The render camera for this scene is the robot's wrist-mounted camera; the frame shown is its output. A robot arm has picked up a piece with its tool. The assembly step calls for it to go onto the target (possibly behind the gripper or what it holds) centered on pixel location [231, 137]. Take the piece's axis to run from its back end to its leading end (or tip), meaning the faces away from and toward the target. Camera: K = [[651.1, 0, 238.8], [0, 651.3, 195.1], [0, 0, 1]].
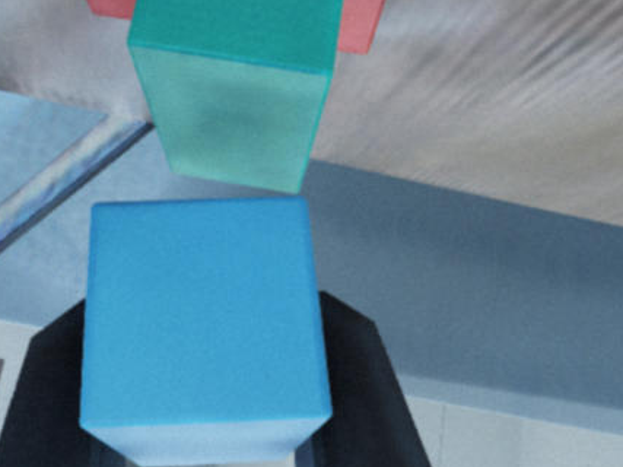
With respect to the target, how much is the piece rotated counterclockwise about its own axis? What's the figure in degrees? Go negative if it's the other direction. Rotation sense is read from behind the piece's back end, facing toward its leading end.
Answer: -1

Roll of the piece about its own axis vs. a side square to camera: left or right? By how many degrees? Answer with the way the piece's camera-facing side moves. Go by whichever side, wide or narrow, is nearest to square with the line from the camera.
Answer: 1° left

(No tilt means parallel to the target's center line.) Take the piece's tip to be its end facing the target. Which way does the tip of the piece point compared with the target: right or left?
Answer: Left

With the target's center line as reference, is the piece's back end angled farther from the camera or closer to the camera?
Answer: Closer

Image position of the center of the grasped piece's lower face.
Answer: (204, 274)

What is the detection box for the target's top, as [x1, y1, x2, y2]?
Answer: [121, 39, 337, 196]

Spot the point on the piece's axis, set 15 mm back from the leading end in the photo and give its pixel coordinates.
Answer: (206, 363)

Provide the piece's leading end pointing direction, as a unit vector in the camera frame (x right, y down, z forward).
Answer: [-0.05, -0.89, 0.44]

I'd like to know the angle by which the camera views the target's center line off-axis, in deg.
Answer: 69

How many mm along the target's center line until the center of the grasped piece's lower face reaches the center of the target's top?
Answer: 25.5 mm

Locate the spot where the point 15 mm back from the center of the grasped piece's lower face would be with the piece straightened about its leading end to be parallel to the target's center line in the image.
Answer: (187, 363)

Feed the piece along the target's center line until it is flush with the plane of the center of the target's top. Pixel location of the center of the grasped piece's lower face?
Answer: (231, 136)

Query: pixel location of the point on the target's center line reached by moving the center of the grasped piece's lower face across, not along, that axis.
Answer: (205, 274)

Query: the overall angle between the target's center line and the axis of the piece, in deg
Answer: 17
